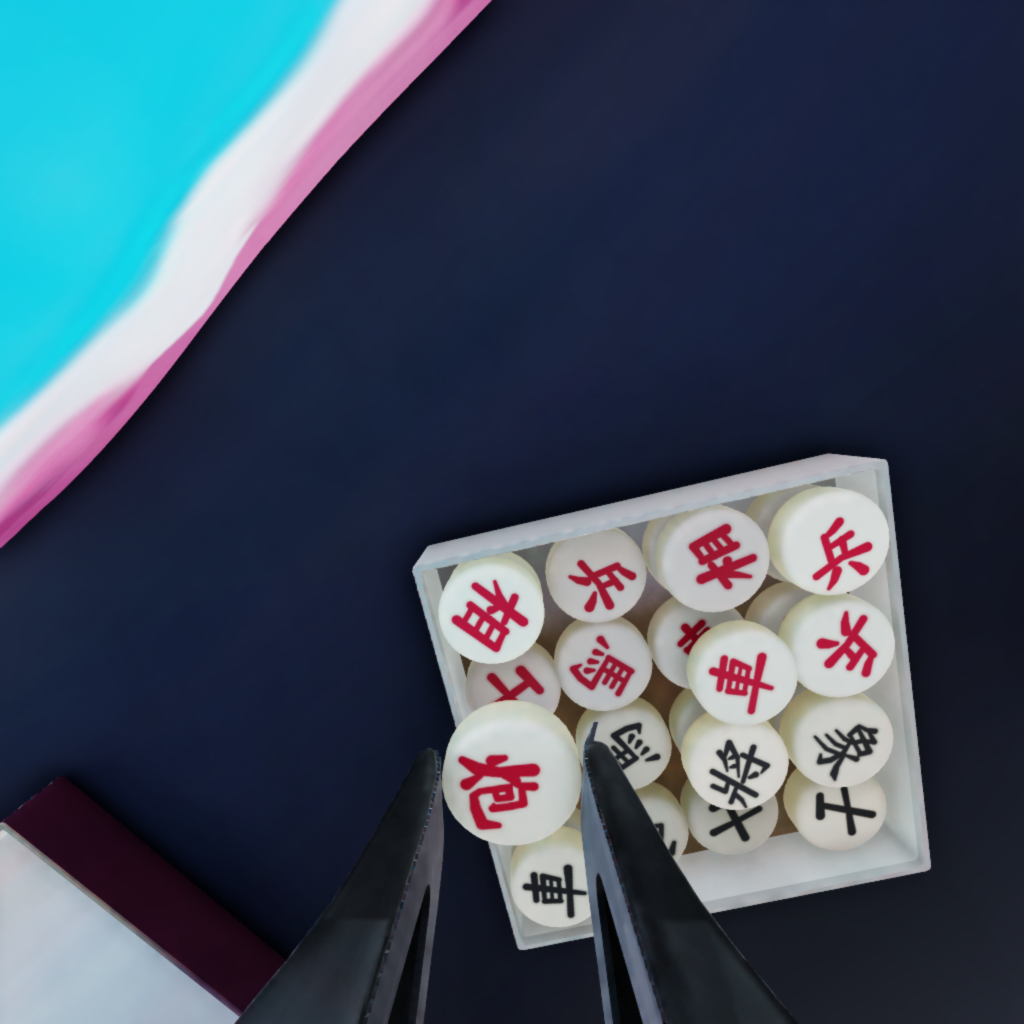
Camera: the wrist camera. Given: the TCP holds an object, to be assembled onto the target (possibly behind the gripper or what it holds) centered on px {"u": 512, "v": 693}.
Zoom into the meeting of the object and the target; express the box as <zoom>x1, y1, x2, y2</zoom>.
<zoom>350, 540, 650, 840</zoom>
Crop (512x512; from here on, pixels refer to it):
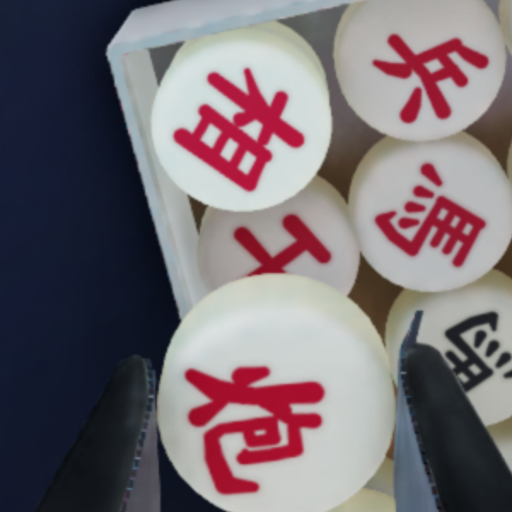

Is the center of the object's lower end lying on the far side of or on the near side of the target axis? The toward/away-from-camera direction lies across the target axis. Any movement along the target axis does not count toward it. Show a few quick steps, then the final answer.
Leading end at (276, 370), target at (278, 262)
Gap along the axis ≈ 35.6 mm
Pushed straight on, it lands at (277, 226)
Its miss has a component of 36.1 px to the near side
Scale that way ≈ 5.8 px/mm
Offset = 36.1 / 5.8 = 6.2 mm
So: near side

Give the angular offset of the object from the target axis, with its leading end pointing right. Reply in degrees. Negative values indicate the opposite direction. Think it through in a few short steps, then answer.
Leading end at (276, 370)
10 mm back along its center line: (276, 428)
If it were straight, that would be at (276, 429)
The difference has a component of 0.5 px left
At about 9.26 px/mm, that's 0.5 / 9.26 = 0.1 mm
Its tail end leans asin(0.1 / 10) = 1° that way, so its leading end points right
So: +1
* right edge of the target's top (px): (359, 262)
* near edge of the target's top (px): (278, 186)
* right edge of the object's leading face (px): (387, 370)
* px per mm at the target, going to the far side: 5.8
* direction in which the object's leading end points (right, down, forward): [0.01, -0.16, 0.99]
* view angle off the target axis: 30°
